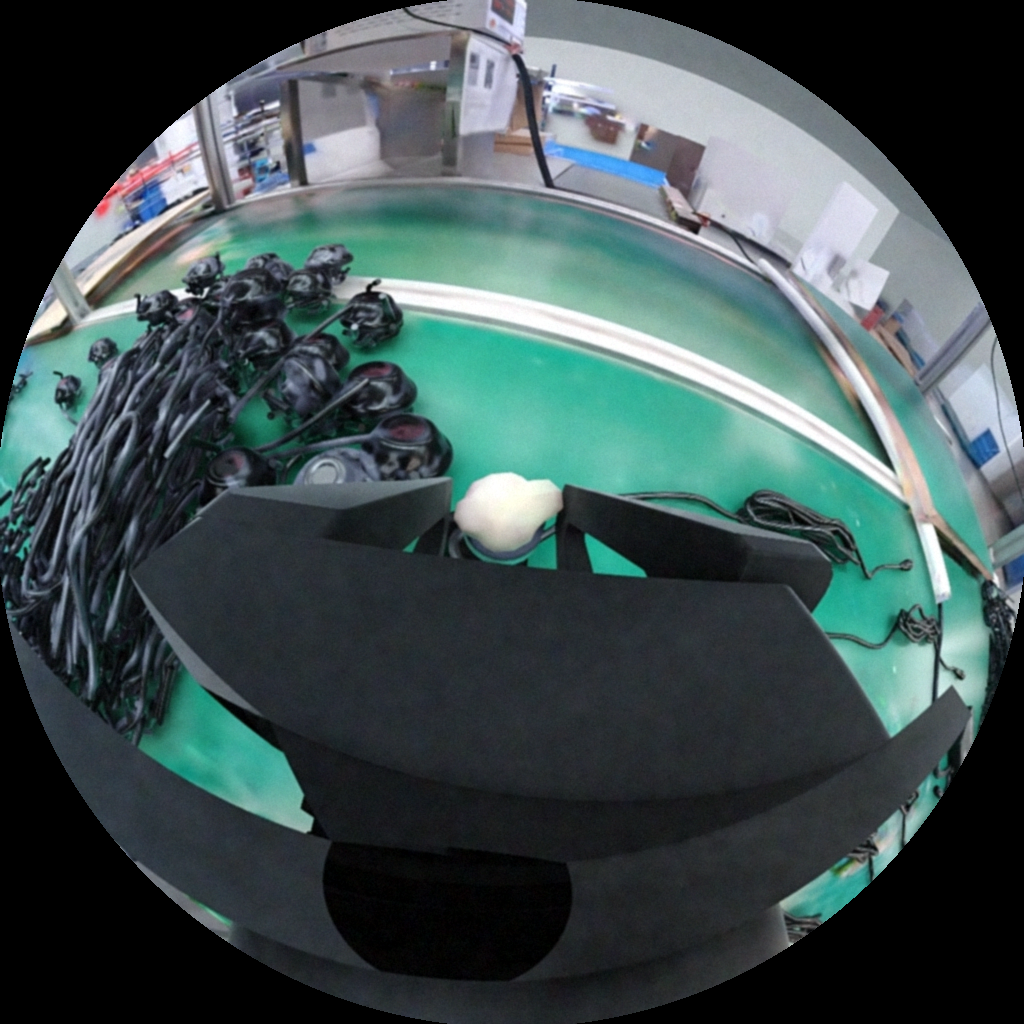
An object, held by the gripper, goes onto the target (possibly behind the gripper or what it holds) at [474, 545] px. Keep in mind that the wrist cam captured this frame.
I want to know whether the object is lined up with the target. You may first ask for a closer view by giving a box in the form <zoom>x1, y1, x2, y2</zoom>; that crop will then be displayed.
<zoom>400, 450, 590, 640</zoom>
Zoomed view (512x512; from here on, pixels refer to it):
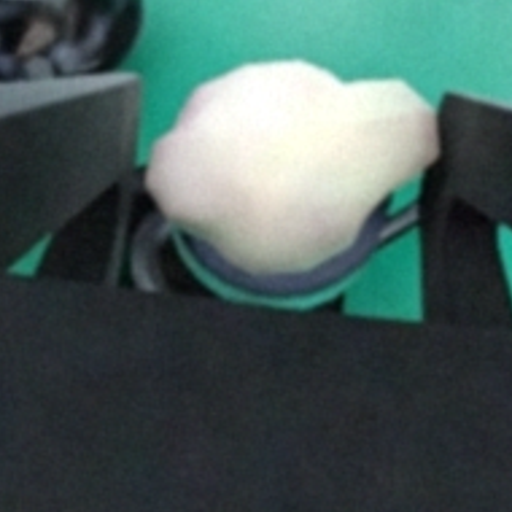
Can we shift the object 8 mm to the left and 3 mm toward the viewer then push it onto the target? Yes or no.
Yes. It's already straight, so go ahead.
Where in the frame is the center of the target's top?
(201,258)
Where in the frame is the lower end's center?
(276,207)
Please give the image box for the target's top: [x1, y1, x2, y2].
[128, 191, 273, 328]
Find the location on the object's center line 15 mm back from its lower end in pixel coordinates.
(289,151)
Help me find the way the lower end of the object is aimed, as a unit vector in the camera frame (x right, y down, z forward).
[-0.11, 0.41, 0.90]
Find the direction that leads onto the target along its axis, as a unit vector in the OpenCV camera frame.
[-0.12, 0.43, 0.90]
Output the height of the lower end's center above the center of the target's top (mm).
13 mm
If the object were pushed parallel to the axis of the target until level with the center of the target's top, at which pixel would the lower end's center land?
(266,247)
